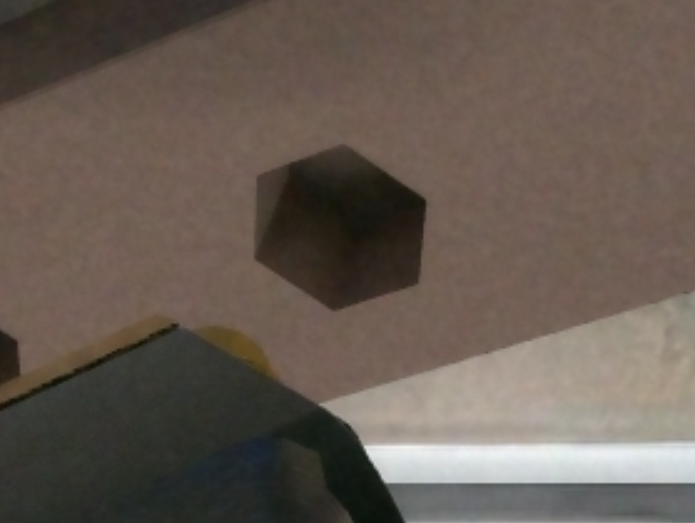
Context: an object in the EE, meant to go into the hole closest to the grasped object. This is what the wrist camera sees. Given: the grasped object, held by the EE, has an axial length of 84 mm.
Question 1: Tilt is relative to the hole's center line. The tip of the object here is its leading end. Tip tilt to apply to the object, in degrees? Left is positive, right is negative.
-7°
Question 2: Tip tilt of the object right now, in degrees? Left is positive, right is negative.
+7°
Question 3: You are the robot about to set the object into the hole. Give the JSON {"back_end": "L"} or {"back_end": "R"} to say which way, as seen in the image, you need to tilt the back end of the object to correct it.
{"back_end": "L"}
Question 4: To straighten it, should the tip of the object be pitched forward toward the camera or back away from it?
The tip should be pitched forward toward the camera.
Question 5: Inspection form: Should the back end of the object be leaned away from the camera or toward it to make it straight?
The back end should be leaned 14° away from the camera.
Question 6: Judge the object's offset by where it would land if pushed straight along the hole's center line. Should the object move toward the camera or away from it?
away
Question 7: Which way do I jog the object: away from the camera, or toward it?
away
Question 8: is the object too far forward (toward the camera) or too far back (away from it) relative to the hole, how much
too far forward, 3.0 mm
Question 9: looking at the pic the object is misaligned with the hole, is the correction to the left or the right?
to the right
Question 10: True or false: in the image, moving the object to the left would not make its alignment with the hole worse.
False
